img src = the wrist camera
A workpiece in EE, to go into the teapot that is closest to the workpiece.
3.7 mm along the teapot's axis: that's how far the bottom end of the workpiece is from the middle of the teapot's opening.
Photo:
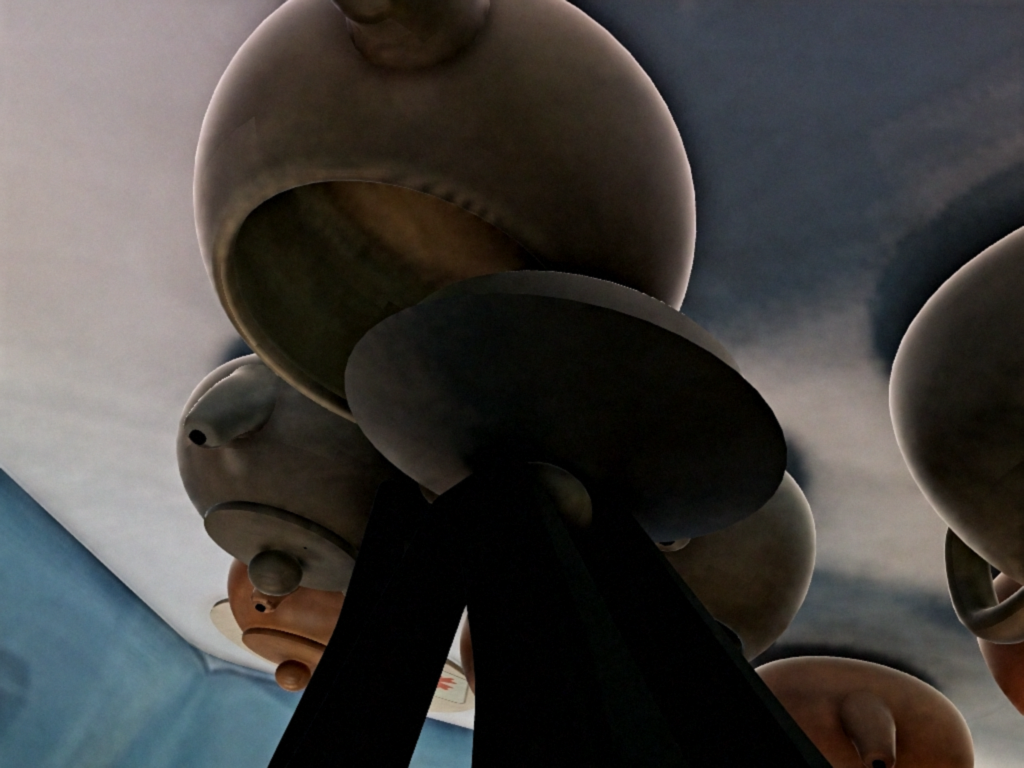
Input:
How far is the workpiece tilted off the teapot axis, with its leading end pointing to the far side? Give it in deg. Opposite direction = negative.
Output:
-4
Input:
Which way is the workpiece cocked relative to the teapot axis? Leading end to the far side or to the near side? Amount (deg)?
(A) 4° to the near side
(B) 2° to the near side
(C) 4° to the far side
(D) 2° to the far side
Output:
A
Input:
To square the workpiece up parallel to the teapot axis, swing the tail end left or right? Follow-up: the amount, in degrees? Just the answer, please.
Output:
1° left
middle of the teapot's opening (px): (403, 337)
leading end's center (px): (563, 398)
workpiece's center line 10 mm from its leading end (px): (550, 458)
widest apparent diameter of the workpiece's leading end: 362 px
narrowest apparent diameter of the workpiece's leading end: 209 px
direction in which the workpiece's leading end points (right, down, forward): [0.23, -0.79, 0.57]
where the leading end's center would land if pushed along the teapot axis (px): (568, 378)
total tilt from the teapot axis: 4°
